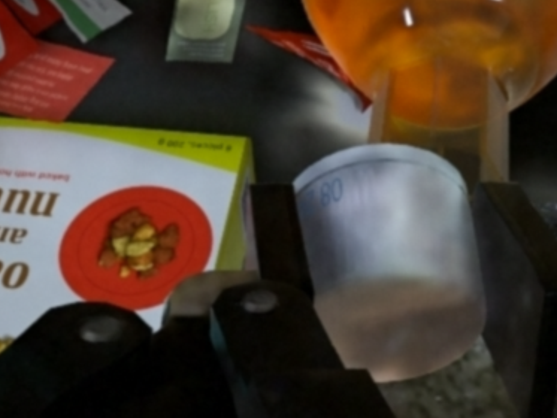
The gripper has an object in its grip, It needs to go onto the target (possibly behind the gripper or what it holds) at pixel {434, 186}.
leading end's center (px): [375, 207]
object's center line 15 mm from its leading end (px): [383, 281]
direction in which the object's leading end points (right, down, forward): [-0.03, -0.68, 0.74]

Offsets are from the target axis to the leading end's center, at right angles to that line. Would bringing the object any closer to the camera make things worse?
Yes

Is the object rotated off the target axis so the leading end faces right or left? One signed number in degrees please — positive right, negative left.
-10

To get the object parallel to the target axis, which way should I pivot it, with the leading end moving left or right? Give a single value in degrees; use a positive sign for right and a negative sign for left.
10

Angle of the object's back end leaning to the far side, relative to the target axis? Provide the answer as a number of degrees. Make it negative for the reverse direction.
-1
